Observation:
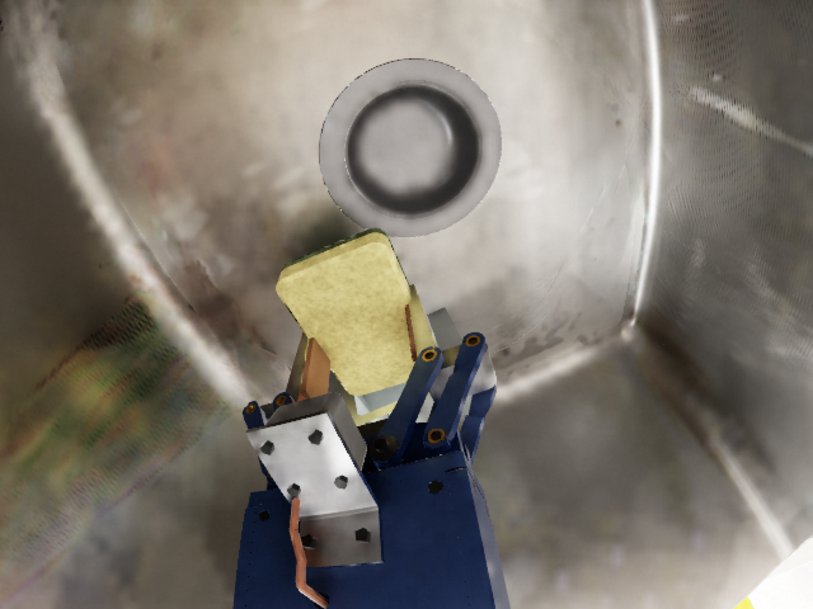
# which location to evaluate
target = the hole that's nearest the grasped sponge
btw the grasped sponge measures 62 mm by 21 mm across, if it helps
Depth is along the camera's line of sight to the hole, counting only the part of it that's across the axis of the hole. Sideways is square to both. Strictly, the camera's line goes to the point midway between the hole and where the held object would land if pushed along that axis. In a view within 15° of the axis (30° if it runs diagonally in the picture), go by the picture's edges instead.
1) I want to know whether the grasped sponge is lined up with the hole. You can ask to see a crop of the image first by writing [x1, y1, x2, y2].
[250, 170, 510, 430]
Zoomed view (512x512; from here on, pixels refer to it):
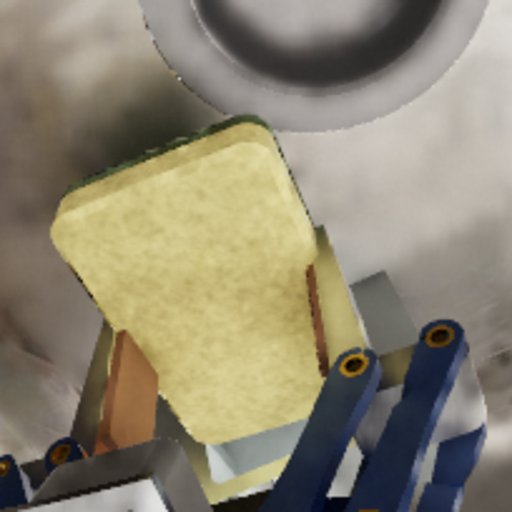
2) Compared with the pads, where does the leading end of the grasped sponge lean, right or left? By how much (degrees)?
0 degrees
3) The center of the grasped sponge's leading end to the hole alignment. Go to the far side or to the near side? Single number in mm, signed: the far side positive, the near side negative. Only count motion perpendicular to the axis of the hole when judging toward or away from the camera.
-6.2
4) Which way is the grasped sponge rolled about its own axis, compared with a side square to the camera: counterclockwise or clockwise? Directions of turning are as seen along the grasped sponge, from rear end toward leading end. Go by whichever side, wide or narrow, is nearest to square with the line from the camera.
Clockwise
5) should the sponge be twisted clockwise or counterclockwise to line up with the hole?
counterclockwise
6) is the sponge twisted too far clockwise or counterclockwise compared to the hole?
clockwise
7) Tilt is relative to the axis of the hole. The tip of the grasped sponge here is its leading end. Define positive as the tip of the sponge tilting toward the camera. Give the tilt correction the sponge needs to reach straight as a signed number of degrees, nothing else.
-4
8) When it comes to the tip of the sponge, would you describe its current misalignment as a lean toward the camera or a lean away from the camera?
Toward
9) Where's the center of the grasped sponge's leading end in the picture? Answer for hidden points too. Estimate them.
(286, 404)
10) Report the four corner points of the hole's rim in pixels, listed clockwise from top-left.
(203, 432), (376, 359), (398, 408), (213, 485)
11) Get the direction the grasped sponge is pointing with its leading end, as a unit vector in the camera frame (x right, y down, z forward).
[0.34, 0.74, 0.57]
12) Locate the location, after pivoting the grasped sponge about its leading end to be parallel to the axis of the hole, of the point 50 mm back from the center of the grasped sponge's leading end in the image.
(223, 302)
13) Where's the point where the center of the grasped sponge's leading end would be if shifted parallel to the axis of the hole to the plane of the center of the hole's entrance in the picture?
(290, 409)
